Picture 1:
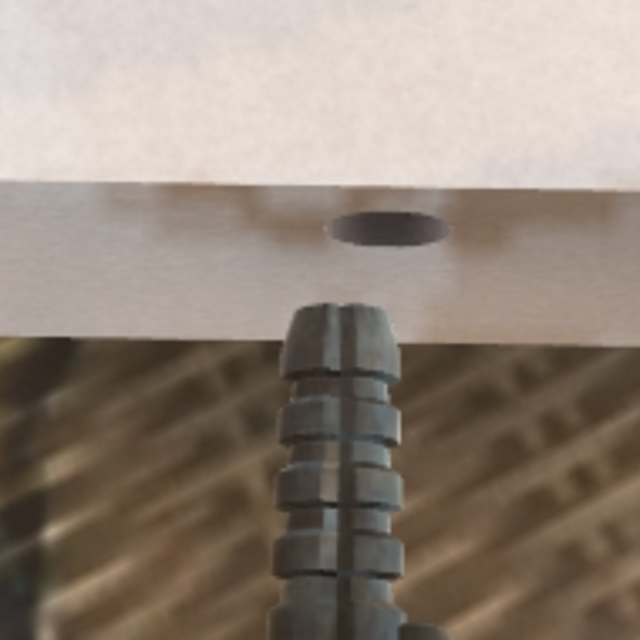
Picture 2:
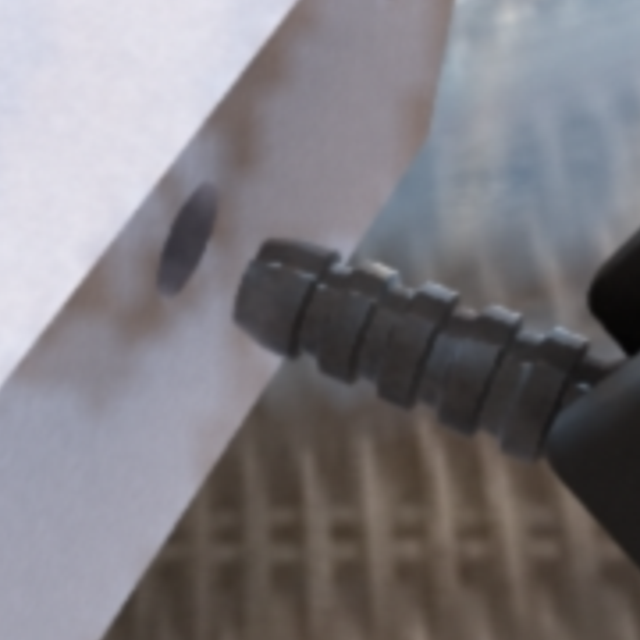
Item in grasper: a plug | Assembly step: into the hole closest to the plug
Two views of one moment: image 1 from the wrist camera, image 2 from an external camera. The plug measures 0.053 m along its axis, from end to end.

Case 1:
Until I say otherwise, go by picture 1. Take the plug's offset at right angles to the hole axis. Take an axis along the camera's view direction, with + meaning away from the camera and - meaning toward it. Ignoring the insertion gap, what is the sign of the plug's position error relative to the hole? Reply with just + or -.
-
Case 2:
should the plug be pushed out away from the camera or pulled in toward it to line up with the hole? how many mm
pushed out away from the camera, 2.9 mm
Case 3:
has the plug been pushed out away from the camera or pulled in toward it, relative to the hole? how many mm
pulled in toward the camera, 2.9 mm
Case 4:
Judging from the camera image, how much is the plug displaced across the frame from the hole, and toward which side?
3.6 mm toward the left
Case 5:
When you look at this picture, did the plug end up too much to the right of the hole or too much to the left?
left
